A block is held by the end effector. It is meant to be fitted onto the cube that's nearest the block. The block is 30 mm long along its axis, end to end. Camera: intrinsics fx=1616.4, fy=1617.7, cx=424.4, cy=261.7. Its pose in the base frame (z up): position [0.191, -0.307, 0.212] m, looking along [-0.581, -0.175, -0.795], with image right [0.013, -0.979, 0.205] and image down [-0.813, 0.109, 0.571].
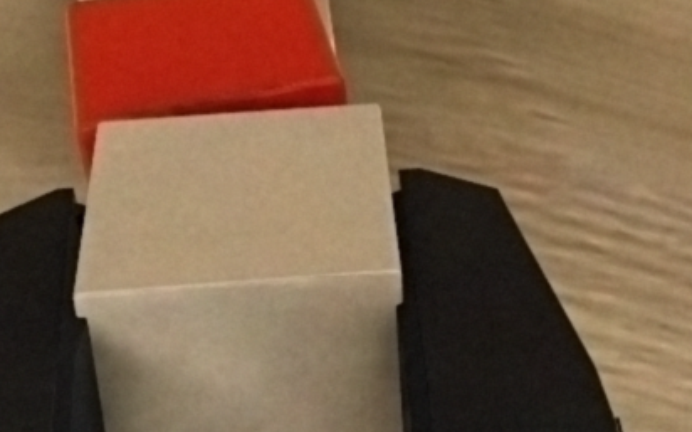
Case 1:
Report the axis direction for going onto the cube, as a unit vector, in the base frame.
[0.00, 0.00, -1.00]
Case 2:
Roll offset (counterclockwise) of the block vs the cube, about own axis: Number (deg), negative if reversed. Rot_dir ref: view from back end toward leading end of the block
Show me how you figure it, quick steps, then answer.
Across its leading end, its midline runs from [117, 237] to [385, 218]
Matched to the cube, that would run from [118, 245] to [384, 211]
So it's rolled about 4° clockwise
Answer: -4
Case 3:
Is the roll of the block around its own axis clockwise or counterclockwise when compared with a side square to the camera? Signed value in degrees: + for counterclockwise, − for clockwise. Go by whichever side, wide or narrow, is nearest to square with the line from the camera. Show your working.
Across its leading end, its midline runs from [117, 237] to [385, 218]
Square to the camera, that would run from [116, 228] to [385, 228]
So it's rolled about 5° counterclockwise
Answer: 5
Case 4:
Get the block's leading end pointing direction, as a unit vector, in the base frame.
[0.00, -0.12, -0.99]
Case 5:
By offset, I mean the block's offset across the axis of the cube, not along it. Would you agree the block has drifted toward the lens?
Yes
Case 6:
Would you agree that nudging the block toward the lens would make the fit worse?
Yes
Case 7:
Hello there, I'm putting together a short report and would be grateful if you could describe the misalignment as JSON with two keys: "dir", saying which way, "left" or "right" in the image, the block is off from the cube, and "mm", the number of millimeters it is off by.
{"dir": "right", "mm": 1.9}
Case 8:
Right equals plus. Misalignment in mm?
1.9 mm
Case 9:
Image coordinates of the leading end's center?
[252, 228]
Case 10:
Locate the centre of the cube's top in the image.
[231, 211]
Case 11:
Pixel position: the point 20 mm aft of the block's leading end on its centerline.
[252, 343]
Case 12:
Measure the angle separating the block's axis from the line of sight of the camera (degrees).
35
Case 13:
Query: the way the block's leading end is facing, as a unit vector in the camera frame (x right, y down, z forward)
[-0.09, -0.58, 0.81]
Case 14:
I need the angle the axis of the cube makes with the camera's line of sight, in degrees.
34
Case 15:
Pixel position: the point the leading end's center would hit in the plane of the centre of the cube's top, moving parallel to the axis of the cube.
[245, 197]
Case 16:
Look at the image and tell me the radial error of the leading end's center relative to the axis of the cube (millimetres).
2.4
